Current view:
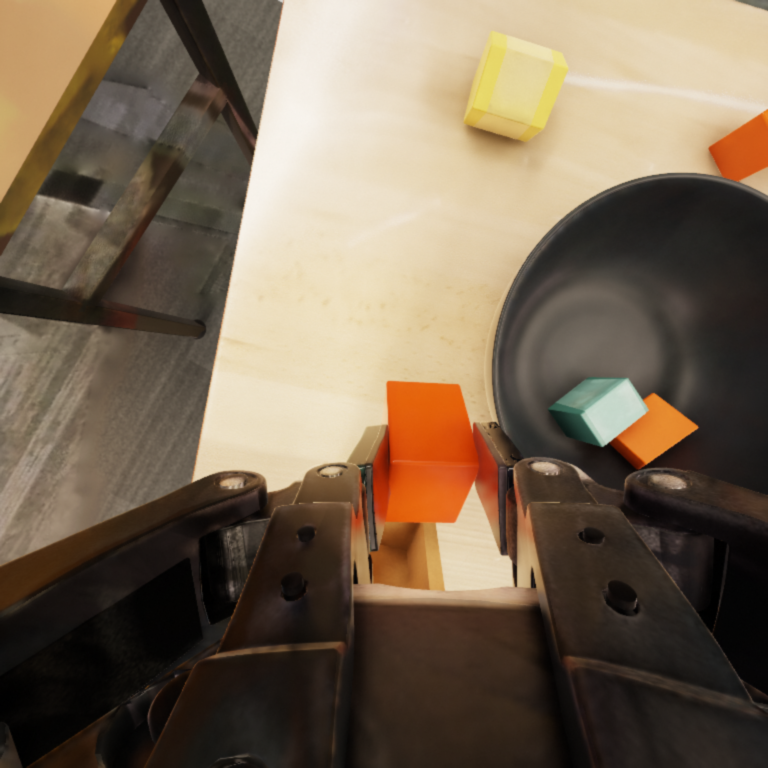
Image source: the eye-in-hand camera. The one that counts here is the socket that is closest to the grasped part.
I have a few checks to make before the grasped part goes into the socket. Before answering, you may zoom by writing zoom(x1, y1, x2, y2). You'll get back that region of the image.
zoom(240, 310, 620, 690)
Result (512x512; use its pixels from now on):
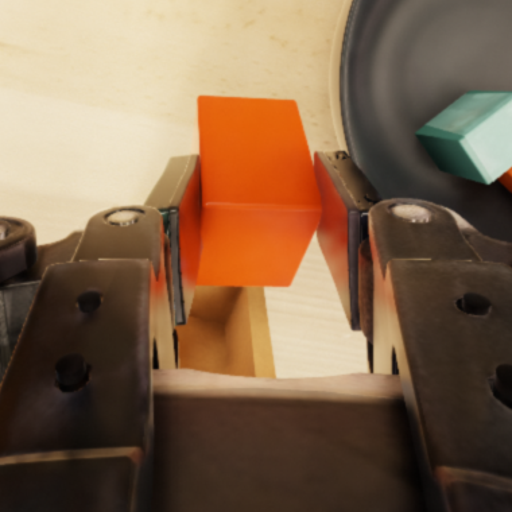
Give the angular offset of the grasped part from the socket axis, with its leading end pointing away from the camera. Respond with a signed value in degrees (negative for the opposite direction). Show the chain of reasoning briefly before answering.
If it were straight, the grasped part would be seen about 54° from end-on
It's seen about 34° from end-on
Its back end leans 54 - 34 = 20° nearer to the camera, so its leading end points further from the camera
Answer: +20
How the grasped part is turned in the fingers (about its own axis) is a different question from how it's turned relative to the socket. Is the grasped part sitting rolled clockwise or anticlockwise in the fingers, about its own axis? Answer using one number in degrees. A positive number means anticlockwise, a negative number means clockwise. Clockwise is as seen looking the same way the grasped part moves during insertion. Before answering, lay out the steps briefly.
Across its leading end, its midline runs from (188, 226) to (280, 229)
Square in the fingers, that would run from (188, 223) to (280, 232)
So it's rolled about 5° anticlockwise
Answer: +5
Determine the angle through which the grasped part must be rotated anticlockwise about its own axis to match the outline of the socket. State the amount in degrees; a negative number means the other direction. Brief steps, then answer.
Across its leading end, its midline runs from (188, 226) to (280, 229)
Matched to the socket, that would run from (188, 222) to (281, 233)
So it's rolled about 6° anticlockwise
Answer: -6
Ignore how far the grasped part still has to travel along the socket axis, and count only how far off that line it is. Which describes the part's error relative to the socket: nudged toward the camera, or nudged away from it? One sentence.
It's nudged away from the camera.
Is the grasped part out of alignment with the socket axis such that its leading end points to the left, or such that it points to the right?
Right
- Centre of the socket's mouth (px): (204, 317)
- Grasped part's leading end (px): (234, 228)
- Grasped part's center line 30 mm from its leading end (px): (251, 161)
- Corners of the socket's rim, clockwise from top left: (162, 259), (246, 280), (256, 391), (149, 366)
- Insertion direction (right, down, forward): [-0.30, 0.87, 0.40]
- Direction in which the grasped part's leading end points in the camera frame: [-0.08, 0.74, 0.67]
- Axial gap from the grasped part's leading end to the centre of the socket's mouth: 26.0 mm
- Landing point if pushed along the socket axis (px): (207, 290)
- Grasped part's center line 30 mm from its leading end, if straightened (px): (271, 143)
